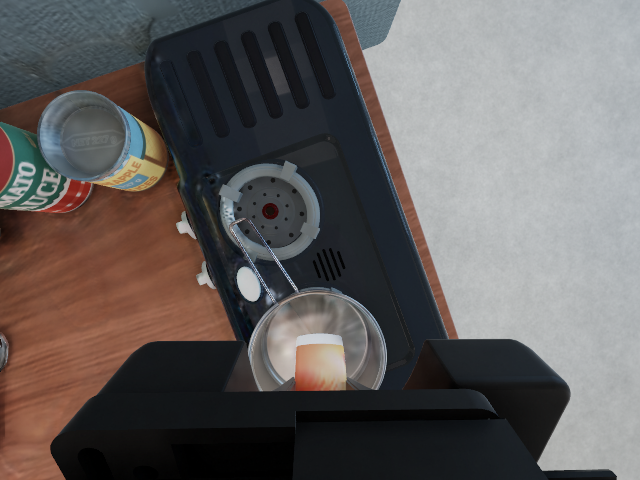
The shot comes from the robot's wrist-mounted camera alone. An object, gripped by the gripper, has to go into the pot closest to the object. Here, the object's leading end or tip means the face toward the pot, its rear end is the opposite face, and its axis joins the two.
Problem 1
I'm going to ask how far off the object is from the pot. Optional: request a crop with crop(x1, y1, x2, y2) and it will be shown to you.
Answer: crop(240, 260, 460, 480)
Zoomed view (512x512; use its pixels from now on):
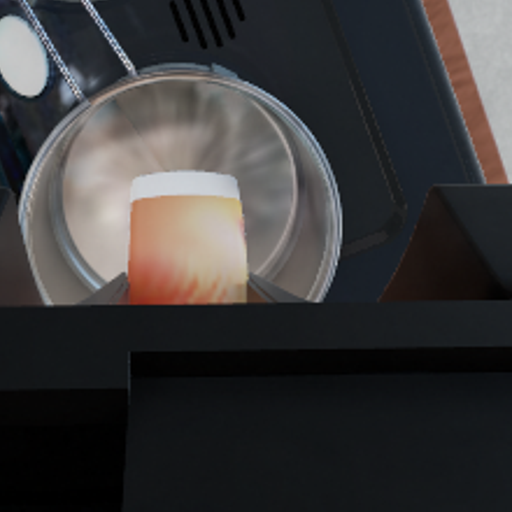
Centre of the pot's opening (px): [181, 232]
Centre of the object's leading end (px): [184, 281]
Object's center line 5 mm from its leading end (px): [184, 291]
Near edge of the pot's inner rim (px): [174, 80]
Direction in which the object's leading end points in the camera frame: [-0.03, 0.03, 1.00]
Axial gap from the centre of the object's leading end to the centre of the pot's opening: 24.4 mm
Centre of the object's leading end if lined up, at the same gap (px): [184, 279]
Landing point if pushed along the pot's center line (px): [181, 234]
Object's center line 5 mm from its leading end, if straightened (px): [184, 292]

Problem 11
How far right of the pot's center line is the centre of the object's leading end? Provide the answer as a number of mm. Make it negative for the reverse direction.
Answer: -0.1

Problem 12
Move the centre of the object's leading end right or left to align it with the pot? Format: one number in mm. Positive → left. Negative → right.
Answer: -0.1

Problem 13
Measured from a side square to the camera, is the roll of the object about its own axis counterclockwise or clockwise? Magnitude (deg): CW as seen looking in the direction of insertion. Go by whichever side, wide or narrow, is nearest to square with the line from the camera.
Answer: Clockwise, 3.4 degrees

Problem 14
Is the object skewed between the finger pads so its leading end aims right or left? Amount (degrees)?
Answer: Left, 0.3 degrees
